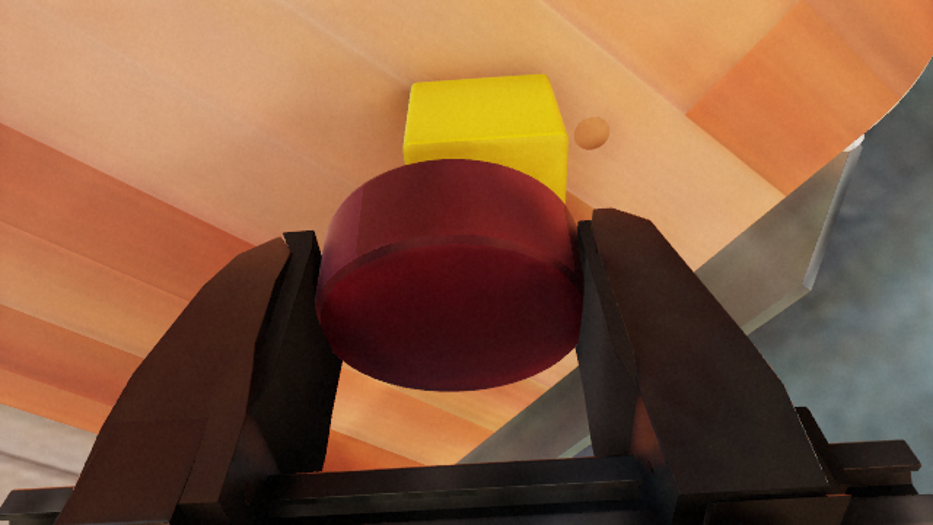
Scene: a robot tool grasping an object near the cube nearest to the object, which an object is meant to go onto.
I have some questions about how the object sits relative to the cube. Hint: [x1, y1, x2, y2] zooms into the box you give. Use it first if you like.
[260, 10, 680, 430]
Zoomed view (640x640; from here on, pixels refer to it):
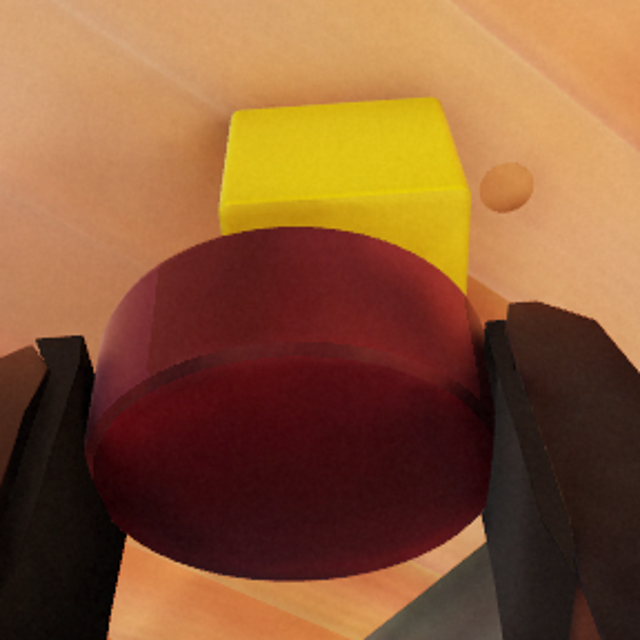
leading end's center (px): (294, 363)
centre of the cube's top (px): (349, 302)
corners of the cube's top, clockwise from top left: (218, 206), (472, 190), (462, 384), (245, 397)
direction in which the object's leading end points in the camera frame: [-0.03, -0.77, 0.63]
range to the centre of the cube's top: 11.4 cm
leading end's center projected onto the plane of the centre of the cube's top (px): (294, 290)
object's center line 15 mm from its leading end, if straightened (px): (294, 456)
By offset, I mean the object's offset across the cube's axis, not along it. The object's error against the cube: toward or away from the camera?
Toward
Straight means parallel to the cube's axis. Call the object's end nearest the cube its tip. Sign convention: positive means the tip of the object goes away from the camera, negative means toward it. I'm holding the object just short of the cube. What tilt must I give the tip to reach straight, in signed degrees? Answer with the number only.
11.8
